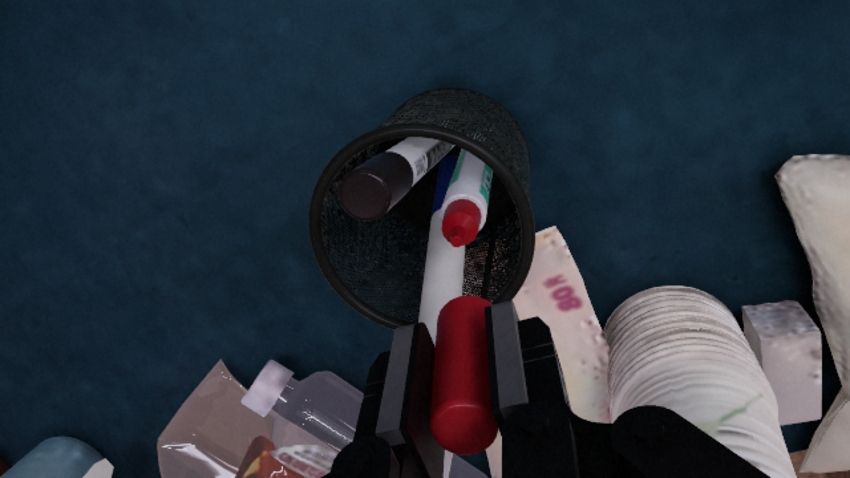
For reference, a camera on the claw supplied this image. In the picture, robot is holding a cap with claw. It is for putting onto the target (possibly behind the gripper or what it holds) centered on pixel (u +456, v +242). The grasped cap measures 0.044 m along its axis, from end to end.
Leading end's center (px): (469, 323)
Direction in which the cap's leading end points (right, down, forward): [0.09, -0.39, 0.92]
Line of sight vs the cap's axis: 31°
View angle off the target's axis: 25°

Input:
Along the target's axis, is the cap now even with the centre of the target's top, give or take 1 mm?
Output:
No
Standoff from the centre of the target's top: 34.6 mm
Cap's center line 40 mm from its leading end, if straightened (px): (448, 421)
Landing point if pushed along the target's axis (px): (481, 267)

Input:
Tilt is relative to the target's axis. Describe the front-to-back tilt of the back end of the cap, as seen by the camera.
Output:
Leaning toward the camera

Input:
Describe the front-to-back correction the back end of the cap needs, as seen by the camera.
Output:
Leaning away from the camera

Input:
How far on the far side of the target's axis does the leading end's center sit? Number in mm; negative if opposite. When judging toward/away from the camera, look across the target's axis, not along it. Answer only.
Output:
6.3

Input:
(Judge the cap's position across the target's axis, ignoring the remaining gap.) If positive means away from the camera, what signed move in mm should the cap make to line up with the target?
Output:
-6.3 mm

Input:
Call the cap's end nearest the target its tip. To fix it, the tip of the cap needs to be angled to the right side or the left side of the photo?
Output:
It needs to be angled to the right side.

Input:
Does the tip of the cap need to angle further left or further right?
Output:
Further right
